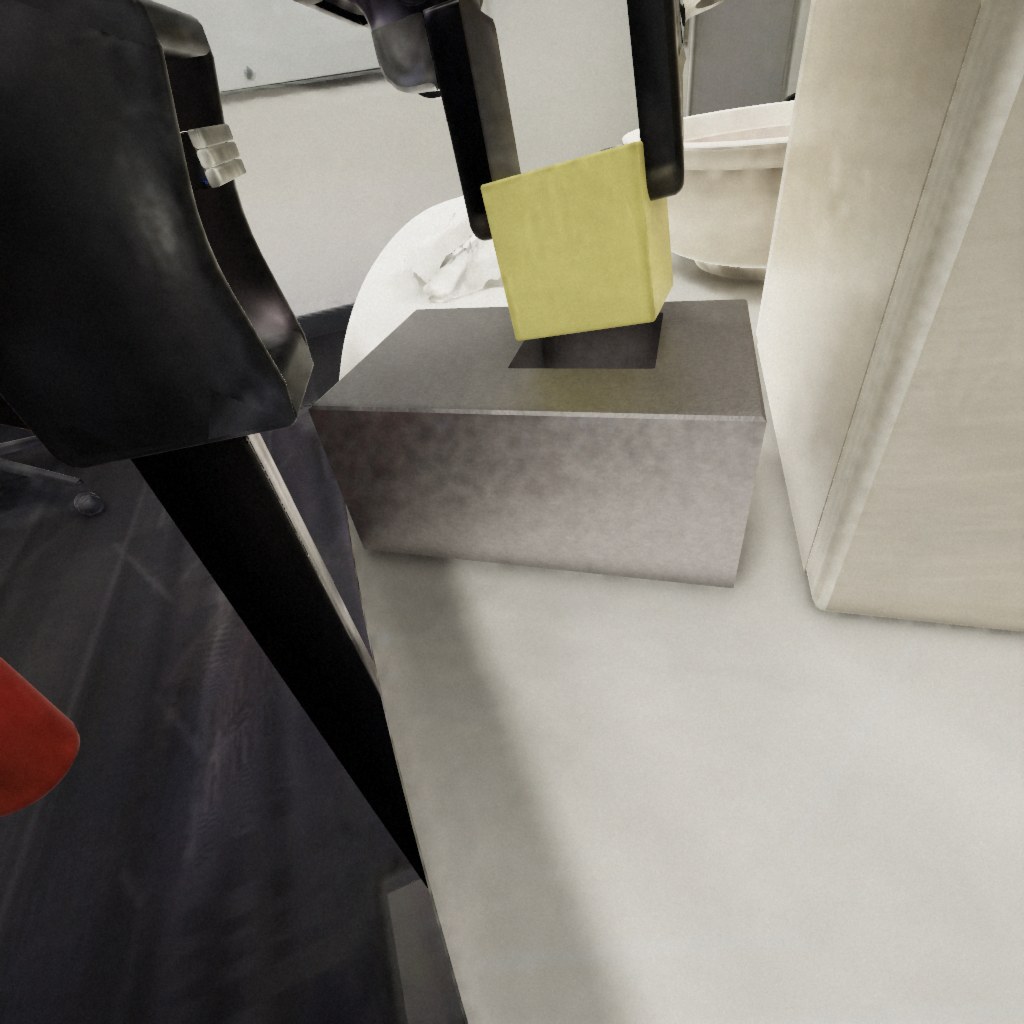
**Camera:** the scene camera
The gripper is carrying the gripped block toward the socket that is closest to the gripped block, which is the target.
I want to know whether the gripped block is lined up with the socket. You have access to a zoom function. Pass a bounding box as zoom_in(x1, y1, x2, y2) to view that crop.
zoom_in(360, 150, 720, 510)
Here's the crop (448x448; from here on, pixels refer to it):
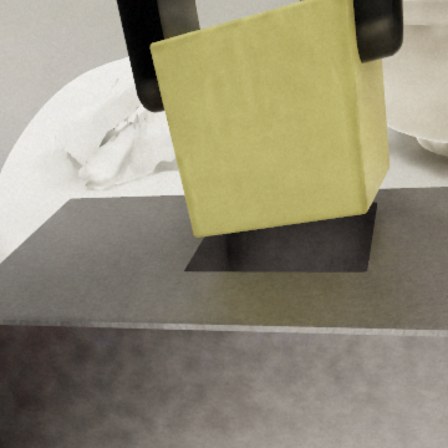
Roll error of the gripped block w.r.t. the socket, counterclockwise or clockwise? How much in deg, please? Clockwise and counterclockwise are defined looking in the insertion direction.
Clockwise, 4 degrees
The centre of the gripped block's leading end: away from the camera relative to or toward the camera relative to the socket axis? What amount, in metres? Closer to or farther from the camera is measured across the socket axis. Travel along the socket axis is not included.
Away, 0.0008 m
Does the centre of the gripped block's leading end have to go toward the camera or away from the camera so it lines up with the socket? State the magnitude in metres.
Toward, 0.0008 m
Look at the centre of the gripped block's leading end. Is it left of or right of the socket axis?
Right
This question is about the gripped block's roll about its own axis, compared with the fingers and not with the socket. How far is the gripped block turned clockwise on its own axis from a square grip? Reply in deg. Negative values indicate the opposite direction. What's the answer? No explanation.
5
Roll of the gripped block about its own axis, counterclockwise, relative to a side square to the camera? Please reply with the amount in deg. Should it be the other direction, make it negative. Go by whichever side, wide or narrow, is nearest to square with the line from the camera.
-15
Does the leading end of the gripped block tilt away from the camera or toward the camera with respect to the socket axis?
Toward
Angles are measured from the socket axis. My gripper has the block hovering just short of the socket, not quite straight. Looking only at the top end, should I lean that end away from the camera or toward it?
Toward the camera.
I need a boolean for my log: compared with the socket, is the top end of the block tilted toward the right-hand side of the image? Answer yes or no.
no
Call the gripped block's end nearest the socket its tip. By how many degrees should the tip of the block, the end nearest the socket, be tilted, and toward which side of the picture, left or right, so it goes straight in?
7° to the left
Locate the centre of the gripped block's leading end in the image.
(296, 202)
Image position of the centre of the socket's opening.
(286, 234)
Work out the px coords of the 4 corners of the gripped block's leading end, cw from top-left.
(193, 239), (242, 193), (390, 169), (367, 214)
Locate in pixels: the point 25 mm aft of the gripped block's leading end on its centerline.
(273, 46)
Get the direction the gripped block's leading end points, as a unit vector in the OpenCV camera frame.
[0.23, 0.83, 0.50]
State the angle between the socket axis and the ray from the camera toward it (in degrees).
68 degrees
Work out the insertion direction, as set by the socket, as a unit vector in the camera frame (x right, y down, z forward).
[0.12, 0.77, 0.63]
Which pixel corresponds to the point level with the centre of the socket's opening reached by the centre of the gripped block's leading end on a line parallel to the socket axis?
(296, 232)
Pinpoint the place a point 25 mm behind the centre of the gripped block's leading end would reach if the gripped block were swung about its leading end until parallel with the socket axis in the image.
(292, 45)
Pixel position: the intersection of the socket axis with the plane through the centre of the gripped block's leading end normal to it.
(285, 205)
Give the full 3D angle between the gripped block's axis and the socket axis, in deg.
10 degrees
